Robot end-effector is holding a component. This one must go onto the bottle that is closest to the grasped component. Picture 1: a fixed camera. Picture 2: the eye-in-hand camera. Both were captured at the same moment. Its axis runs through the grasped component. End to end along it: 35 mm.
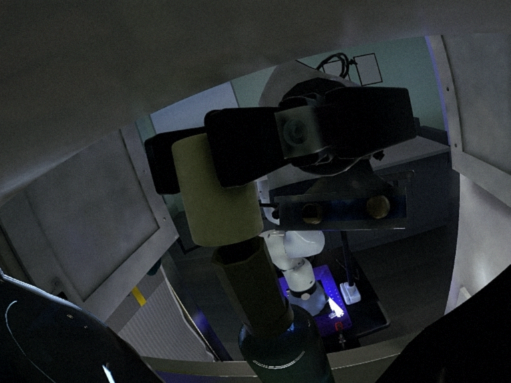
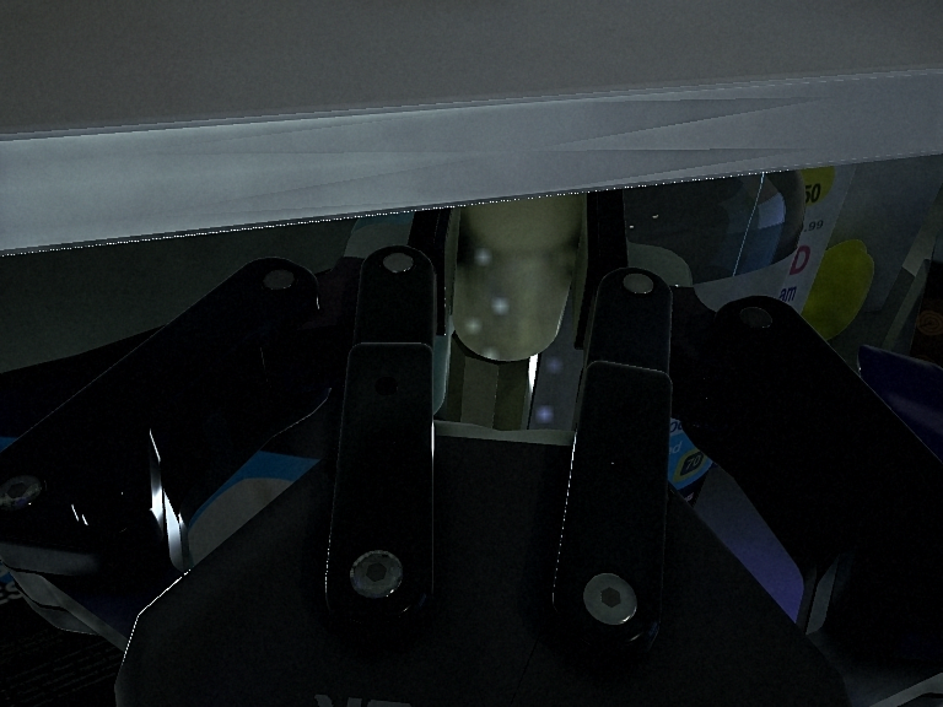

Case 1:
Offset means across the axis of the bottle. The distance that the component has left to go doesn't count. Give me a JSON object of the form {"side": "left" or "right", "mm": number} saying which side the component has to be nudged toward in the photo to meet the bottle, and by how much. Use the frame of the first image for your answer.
{"side": "right", "mm": 1}
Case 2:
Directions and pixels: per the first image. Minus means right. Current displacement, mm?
1 mm
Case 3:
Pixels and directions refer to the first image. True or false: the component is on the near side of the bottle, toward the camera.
False
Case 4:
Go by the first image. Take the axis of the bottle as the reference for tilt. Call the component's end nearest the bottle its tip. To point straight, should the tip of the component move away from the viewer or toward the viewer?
away
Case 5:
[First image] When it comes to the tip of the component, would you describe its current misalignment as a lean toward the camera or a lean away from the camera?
Toward
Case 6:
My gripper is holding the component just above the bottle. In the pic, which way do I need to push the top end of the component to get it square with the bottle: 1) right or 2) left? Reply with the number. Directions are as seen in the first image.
2
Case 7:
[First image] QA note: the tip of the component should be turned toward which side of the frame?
Right
